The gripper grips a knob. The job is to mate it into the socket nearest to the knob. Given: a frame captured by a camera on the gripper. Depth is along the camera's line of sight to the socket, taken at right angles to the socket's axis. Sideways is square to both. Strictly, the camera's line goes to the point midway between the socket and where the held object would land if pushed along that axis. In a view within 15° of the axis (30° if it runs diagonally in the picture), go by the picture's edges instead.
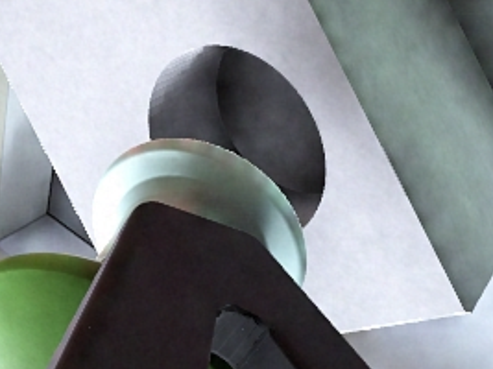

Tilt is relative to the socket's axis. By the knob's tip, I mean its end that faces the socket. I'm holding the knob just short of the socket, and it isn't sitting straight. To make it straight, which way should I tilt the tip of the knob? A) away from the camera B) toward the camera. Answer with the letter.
B
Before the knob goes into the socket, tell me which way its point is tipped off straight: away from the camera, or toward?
Away
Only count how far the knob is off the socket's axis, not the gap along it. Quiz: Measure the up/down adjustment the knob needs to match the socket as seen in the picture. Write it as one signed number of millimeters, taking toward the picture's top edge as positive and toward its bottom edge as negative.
+7.8 mm
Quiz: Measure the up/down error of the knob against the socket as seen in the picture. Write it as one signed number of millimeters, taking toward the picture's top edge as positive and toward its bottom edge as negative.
-7.8 mm
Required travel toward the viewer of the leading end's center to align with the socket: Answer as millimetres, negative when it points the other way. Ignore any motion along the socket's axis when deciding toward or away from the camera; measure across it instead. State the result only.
-0.4
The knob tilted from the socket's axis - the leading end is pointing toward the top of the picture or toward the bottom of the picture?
up
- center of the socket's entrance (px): (230, 147)
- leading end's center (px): (198, 235)
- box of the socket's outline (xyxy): [148, 45, 325, 244]
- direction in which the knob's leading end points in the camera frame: [0.34, -0.40, 0.85]
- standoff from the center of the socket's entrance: 16.2 mm
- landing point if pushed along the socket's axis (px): (260, 188)
